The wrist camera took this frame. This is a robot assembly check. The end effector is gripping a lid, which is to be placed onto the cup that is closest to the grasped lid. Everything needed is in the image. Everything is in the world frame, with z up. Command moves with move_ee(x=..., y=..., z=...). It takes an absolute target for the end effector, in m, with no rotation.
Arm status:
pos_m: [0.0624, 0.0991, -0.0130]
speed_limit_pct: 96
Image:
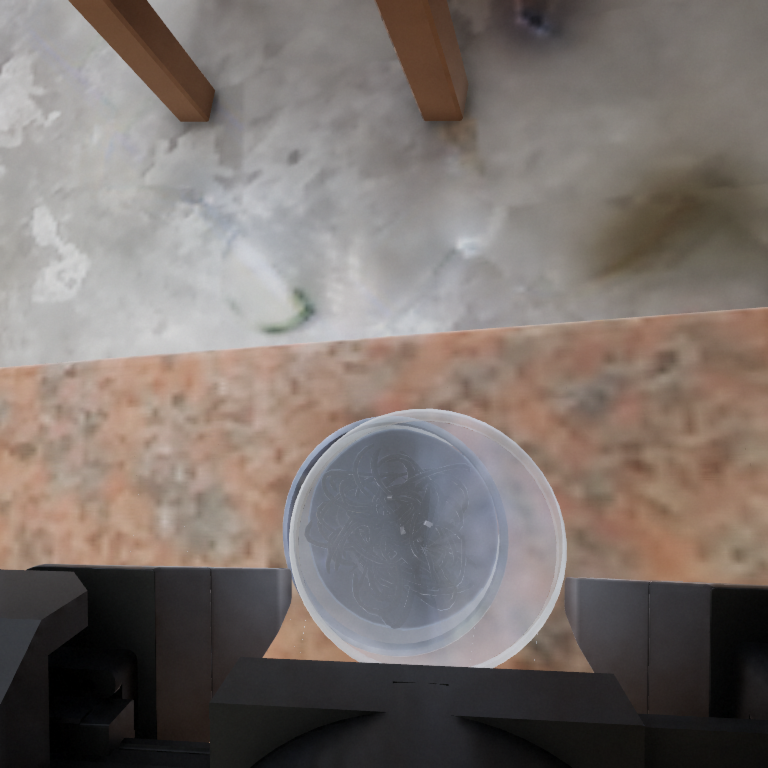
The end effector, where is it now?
[0.0624, 0.0991, -0.0130]
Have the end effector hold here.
move_ee(x=0.0624, y=0.0991, z=-0.0130)
